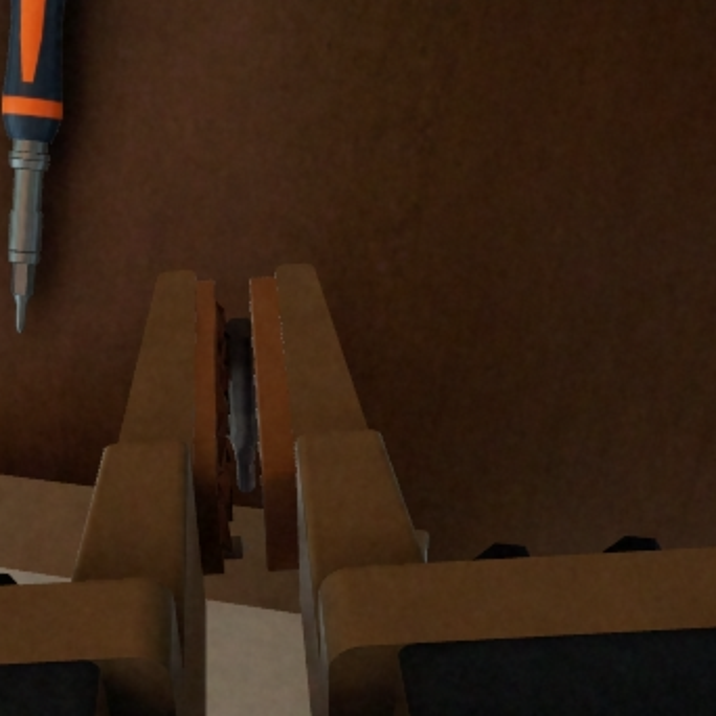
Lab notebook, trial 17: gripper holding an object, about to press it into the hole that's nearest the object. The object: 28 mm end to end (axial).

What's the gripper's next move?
Tilt the object's back end 7 degrees farther from the camera, pivoting on its leading end. Shift the object 2.7 mm left and 10.1 mm farther from the camera. Then slide it straight in.
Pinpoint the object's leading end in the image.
(246, 488)
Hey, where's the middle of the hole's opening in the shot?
(232, 547)
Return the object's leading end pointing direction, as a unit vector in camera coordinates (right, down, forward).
[0.04, 0.70, 0.71]
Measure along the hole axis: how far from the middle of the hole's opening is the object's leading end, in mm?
21.1 mm
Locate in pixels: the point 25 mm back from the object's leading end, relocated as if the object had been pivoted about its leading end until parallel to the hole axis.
(235, 331)
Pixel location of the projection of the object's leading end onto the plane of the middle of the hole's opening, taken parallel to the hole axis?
(254, 595)
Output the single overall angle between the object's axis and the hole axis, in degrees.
7 degrees
